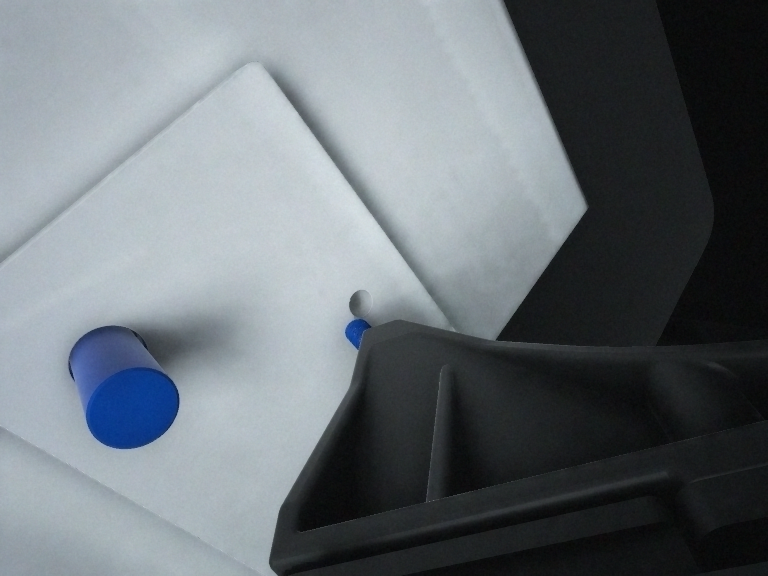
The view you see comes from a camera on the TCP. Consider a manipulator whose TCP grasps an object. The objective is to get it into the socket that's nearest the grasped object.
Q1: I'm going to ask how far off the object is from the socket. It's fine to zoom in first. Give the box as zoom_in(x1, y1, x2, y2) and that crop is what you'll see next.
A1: zoom_in(280, 250, 420, 390)
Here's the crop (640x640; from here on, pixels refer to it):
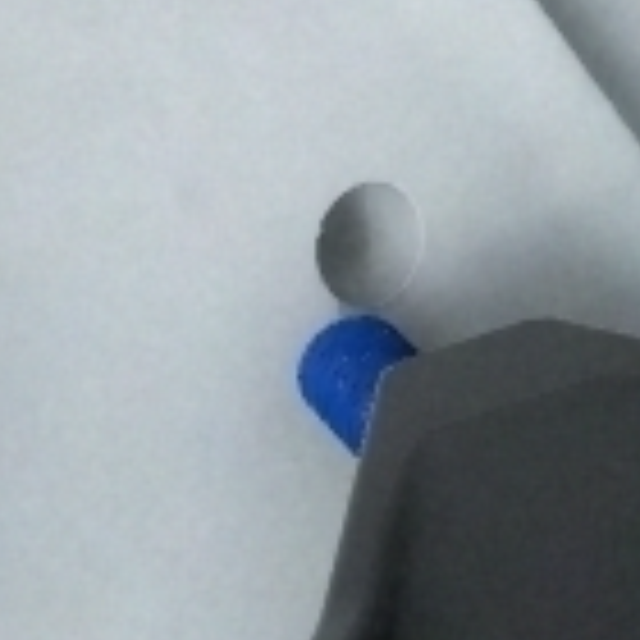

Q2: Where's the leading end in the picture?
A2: (349, 363)

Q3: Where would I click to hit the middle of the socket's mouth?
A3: (370, 244)

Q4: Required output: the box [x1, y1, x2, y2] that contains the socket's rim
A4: [318, 183, 422, 305]

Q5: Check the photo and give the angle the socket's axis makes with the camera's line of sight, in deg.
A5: 35

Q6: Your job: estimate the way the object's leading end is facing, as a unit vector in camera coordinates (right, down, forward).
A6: [-0.46, -0.36, 0.81]

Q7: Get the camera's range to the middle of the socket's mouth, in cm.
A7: 16.1 cm

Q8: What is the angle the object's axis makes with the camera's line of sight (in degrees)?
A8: 36

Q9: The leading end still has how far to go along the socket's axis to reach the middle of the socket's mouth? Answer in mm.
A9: 4 mm

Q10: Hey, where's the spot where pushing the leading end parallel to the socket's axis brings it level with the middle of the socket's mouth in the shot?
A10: (315, 350)

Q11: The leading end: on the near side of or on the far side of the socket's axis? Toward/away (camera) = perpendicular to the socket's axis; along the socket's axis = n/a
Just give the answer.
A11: near side

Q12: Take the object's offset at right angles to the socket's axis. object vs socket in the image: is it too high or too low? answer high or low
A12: low

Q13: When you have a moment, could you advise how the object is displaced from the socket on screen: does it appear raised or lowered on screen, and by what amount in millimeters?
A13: Lowered, 9 mm

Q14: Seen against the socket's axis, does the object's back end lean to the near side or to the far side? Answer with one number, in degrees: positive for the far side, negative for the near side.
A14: -3

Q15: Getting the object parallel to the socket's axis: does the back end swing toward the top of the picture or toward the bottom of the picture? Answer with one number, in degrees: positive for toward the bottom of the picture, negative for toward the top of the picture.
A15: -14
